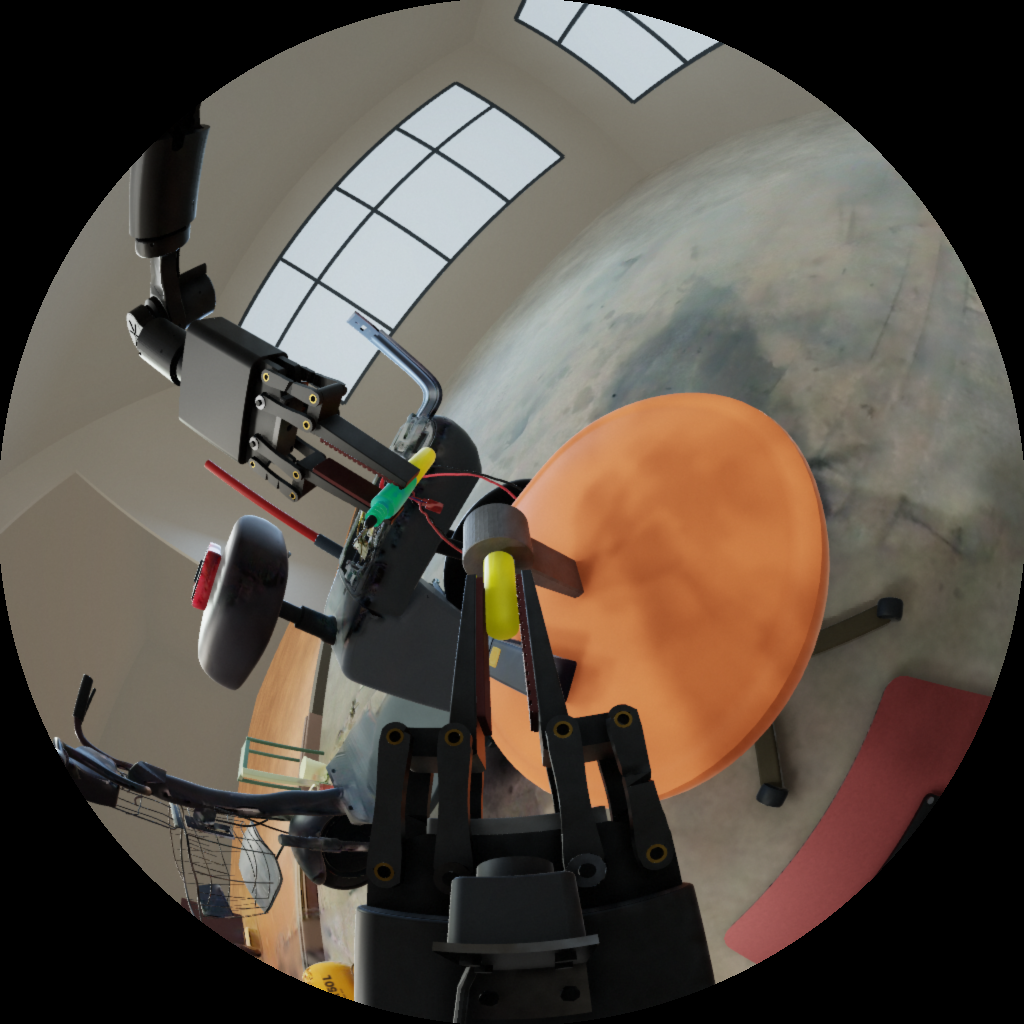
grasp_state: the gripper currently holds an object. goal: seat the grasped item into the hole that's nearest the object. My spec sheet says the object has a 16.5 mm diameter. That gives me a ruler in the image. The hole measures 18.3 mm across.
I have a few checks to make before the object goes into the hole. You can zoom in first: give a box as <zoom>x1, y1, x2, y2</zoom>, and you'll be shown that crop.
<zoom>430, 520, 580, 670</zoom>
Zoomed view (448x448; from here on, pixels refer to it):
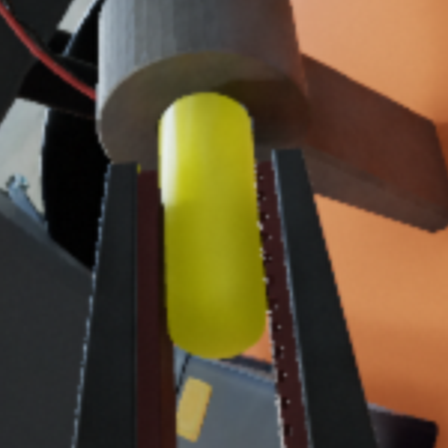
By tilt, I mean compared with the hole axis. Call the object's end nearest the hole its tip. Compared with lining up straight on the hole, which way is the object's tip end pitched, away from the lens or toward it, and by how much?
Away from the lens, 6.4°
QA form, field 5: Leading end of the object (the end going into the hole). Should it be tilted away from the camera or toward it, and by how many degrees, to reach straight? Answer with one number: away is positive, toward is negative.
-6.4°
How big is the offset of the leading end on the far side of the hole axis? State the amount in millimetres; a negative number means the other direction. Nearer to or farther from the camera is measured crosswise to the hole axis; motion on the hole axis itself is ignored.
-4.9
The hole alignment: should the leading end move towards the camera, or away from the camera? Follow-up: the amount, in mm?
4.9 mm away
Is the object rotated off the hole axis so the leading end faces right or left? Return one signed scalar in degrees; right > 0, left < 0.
+0.8
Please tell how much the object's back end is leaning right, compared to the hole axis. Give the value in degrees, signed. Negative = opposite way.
-0.8
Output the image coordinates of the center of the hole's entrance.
(204, 128)
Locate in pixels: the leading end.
(205, 126)
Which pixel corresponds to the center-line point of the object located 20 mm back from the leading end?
(209, 203)
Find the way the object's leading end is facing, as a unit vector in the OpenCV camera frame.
[-0.07, -0.54, 0.84]
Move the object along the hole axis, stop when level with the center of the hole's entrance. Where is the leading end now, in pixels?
(204, 110)
